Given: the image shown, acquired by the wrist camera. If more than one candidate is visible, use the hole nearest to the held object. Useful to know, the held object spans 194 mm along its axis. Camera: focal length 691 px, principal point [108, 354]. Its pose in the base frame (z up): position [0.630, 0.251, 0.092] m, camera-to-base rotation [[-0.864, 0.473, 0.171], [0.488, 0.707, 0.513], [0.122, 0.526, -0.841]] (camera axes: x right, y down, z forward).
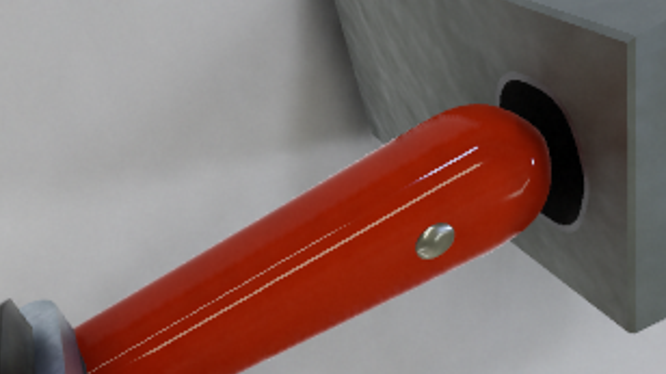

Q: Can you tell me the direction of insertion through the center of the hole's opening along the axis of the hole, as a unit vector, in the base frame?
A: [-1.00, 0.00, 0.00]
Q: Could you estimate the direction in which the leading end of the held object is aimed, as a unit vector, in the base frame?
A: [-1.00, 0.01, 0.01]
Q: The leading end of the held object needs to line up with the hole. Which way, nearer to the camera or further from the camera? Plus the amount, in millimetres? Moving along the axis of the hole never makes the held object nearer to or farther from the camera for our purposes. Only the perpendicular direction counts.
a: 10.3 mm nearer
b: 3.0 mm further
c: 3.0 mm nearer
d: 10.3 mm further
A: b
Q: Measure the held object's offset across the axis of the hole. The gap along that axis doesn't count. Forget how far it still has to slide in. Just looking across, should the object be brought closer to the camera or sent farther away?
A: farther away
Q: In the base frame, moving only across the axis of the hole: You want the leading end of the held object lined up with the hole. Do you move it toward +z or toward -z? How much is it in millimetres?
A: 2.0 mm -z
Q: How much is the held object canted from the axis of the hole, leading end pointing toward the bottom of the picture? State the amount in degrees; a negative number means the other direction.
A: 1
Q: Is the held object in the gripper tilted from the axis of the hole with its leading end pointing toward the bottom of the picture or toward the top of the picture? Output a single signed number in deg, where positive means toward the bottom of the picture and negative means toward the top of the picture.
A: 1
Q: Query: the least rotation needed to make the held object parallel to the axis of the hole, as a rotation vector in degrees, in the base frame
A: [0, -1, 1]
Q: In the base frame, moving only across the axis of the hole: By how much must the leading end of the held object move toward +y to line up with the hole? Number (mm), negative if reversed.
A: 2.6
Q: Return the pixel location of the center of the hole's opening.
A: [539, 155]
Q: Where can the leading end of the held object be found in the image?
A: [537, 146]
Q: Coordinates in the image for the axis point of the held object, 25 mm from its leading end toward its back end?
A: [341, 248]
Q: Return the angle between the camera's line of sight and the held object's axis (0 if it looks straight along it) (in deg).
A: 66
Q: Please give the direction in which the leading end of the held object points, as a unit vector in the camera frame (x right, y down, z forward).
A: [0.87, -0.46, -0.18]
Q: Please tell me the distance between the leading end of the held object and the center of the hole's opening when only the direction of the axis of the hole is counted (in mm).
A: 1.1
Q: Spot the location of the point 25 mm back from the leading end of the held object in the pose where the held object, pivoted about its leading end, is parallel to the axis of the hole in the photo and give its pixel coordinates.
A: [343, 251]
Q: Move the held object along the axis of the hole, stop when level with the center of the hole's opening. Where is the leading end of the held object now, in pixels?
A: [546, 141]
